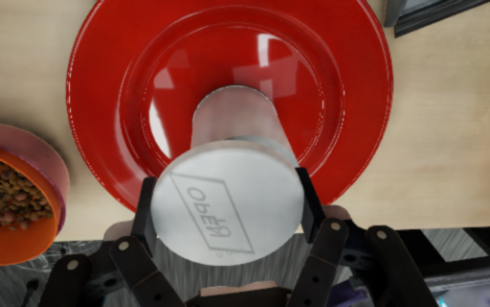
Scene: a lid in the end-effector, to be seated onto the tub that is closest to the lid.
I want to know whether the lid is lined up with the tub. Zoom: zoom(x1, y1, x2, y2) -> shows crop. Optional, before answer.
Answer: zoom(80, 27, 360, 307)
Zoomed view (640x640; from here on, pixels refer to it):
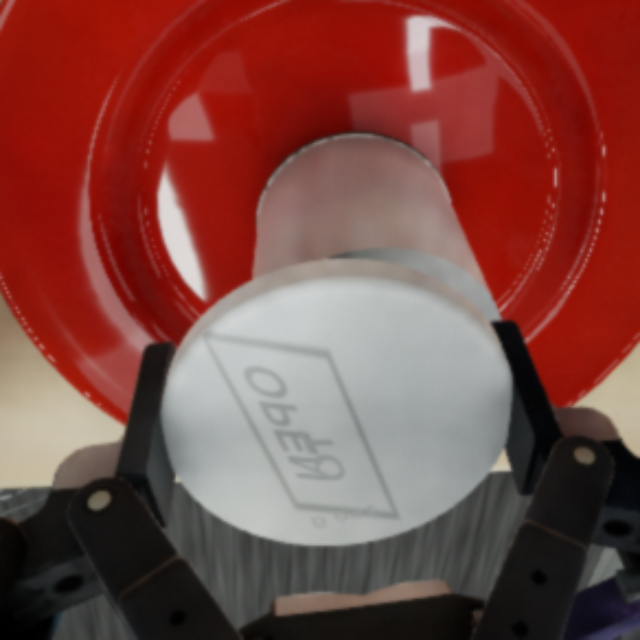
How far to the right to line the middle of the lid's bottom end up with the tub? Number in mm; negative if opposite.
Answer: 10.5
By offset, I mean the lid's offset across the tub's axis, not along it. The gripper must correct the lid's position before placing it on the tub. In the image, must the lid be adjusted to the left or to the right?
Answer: To the right
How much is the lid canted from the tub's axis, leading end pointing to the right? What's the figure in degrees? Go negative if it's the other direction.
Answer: -1
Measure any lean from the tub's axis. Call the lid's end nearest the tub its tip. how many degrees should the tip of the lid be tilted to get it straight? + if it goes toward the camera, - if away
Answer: +2°
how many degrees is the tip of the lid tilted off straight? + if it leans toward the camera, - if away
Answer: -2°
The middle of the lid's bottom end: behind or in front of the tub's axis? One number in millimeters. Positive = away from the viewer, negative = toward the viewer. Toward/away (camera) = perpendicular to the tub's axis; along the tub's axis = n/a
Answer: -12.0
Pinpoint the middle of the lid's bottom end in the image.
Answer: [341, 406]
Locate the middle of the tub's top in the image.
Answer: [376, 361]
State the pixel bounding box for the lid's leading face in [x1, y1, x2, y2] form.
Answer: [166, 257, 506, 520]
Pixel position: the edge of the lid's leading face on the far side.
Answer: [358, 518]
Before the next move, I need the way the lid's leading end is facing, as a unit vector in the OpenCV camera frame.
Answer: [-0.12, -0.52, 0.85]
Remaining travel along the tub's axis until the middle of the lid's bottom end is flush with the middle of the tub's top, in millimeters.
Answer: 29.1 mm
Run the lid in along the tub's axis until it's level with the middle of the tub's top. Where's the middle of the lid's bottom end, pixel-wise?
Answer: [334, 332]
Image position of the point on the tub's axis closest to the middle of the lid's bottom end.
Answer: [389, 436]
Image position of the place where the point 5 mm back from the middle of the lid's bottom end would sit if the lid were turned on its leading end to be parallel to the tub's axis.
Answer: [342, 421]
